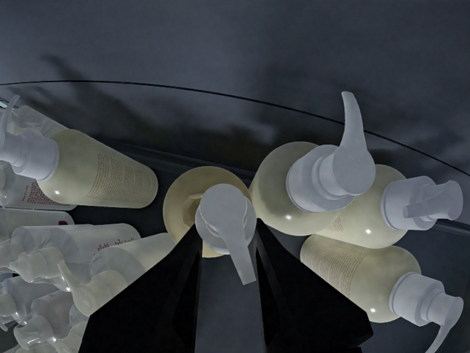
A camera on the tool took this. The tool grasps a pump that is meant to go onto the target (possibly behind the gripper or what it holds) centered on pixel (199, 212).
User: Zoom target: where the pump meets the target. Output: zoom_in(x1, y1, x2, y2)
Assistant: zoom_in(140, 140, 310, 310)
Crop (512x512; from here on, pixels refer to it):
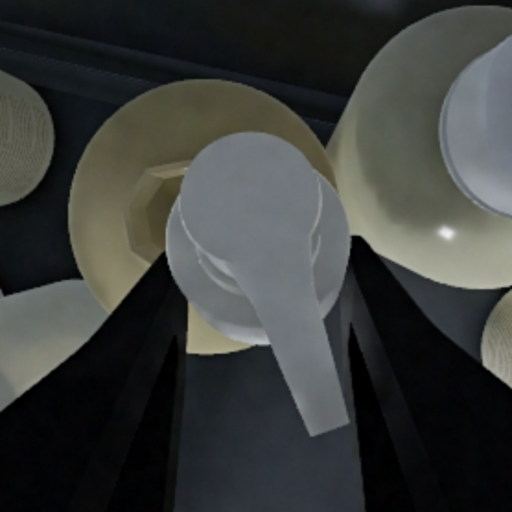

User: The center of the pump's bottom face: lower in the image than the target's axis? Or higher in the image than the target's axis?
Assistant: Lower

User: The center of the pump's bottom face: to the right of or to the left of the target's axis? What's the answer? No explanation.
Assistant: Right

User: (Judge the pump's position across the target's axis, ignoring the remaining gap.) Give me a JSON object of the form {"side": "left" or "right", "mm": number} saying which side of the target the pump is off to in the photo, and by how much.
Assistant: {"side": "right", "mm": 17.9}

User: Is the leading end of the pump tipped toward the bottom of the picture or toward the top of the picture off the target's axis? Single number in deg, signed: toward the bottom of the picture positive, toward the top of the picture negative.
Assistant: 17

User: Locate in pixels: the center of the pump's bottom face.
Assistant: (263, 264)

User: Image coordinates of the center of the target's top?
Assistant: (178, 217)

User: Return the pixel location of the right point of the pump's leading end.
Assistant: (344, 264)

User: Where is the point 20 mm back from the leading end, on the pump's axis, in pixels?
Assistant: (257, 236)

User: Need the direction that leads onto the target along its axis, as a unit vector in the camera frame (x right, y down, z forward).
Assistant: [0.02, 0.15, 0.99]

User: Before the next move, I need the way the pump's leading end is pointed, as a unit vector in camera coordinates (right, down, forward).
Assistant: [0.01, 0.44, 0.90]

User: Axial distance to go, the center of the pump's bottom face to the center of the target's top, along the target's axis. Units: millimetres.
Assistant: Hard to tell when looking along the axis: probably 1 to 15 mm. A look from the side would settle it.

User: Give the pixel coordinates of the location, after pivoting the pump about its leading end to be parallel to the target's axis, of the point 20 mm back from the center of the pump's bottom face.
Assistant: (256, 274)

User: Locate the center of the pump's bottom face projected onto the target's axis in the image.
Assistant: (165, 218)

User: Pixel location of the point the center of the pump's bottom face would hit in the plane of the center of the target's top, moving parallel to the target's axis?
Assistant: (266, 259)
